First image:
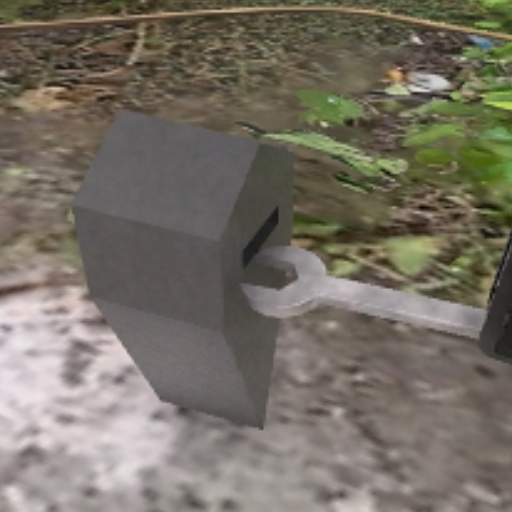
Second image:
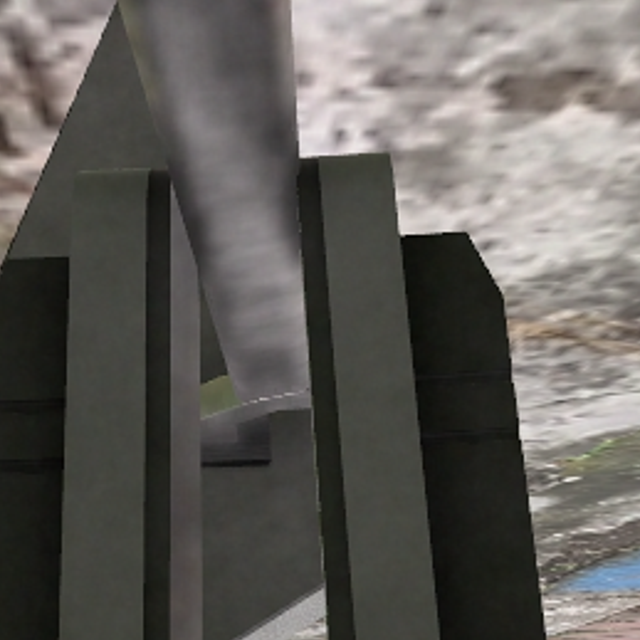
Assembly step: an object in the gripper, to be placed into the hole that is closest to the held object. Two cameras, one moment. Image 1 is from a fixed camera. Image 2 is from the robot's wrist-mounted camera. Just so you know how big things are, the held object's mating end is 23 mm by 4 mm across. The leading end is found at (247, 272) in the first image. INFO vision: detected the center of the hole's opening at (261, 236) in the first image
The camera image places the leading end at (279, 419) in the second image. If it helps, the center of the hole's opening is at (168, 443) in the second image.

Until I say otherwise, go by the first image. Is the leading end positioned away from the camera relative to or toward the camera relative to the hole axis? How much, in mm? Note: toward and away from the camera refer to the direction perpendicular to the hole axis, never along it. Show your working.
The first image: leading end at (247, 272), hole at (261, 236)
The second image: leading end at (279, 419), hole at (168, 443)
Let g be the gap along the axis, d the offset away from the first image's camera, and s the offset downward in the first image
s ≈ 10.4 mm
In the first image it looks -1.3 mm out along the axis: 0.95 g + 0.33 d - 0.01 s = -1.3
In the second image it looks -2.9 mm out along the axis: 0.23 g + 0.86 d + 0.46 s = -2.9
Solving: g = 2.0 mm, d = -9.5 mm
Answer: Toward, 9.5 mm
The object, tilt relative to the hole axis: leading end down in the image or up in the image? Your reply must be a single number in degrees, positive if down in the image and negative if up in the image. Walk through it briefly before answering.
Leading end at (247, 272)
50 mm back along its center line: (431, 312)
If it were straight, that would be at (430, 318)
The difference has a component of 6.0 px up in the image
At about 3.91 px/mm, that's 6.0 / 3.91 = 1.5 mm
Its rear end leans asin(1.5 / 50) = 2° that way, so its leading end points down in the image
Answer: +2
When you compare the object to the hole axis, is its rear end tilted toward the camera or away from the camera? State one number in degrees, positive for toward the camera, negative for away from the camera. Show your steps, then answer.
If it were straight, the object would be seen about 71° from end-on
It's seen about 70° from end-on
Its rear end leans 71 - 70 = 1° toward the camera, so its leading end points away from the camera
Answer: +1
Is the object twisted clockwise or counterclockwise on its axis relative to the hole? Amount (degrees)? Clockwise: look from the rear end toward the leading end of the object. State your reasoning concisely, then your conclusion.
Across its leading end, its midline runs from (237, 292) to (258, 254)
Matched to the hole, that would run from (236, 288) to (258, 257)
So it's rolled about 9° counterclockwise
Answer: Counterclockwise, 9°
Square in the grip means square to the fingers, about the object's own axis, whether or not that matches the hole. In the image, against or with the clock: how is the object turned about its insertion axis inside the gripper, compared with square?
against the clock
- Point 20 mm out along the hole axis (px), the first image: (329, 253)
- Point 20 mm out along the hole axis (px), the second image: (151, 406)
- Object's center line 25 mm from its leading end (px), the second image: (271, 373)
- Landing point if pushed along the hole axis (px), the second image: (279, 422)
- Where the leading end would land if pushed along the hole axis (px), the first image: (240, 270)
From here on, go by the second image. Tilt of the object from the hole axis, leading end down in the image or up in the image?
Up
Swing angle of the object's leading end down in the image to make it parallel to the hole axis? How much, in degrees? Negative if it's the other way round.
+2
